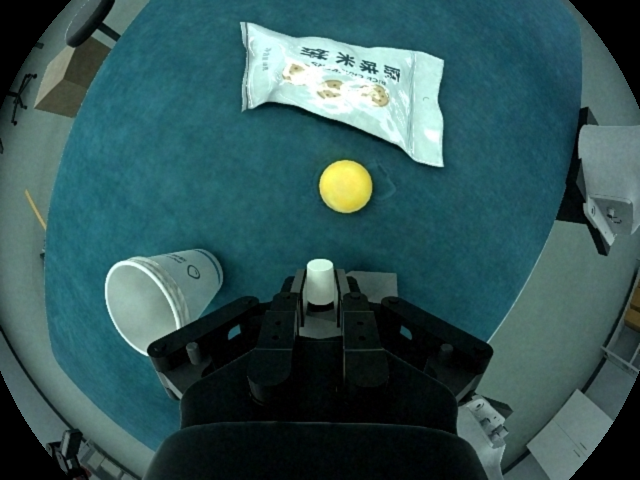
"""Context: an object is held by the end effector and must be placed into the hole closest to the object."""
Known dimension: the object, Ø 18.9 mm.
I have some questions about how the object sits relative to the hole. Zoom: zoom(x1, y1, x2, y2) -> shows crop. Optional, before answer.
zoom(270, 230, 370, 330)
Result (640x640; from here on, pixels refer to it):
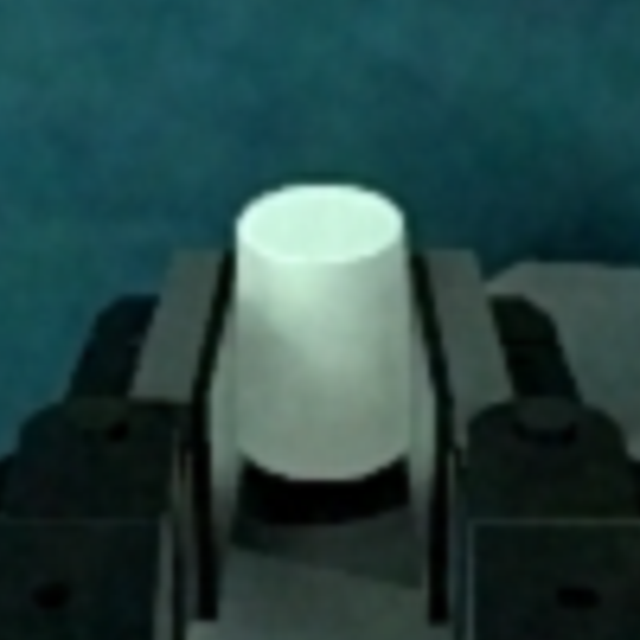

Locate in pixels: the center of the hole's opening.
(334, 478)

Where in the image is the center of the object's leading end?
(324, 426)

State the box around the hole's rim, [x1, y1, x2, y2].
[228, 435, 440, 526]

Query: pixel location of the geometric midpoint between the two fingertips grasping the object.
(324, 365)

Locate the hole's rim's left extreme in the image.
(228, 493)

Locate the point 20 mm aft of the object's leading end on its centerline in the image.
(321, 260)

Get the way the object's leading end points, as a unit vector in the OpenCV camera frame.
[0.01, 0.92, 0.38]

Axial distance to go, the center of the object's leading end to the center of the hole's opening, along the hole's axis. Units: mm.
6.0 mm

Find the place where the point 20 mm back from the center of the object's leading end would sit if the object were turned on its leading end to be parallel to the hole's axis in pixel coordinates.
(296, 243)

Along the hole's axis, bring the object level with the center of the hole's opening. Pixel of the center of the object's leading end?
(332, 478)

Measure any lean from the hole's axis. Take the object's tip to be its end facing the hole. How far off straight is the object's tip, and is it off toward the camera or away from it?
14°, away from the camera

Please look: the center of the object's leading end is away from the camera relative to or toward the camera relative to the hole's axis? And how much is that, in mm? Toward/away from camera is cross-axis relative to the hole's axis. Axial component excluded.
toward, 0.1 mm

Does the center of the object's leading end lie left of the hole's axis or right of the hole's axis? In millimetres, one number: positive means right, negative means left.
-0.3

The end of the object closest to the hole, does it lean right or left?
It leans left.

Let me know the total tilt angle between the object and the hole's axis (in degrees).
16 deg
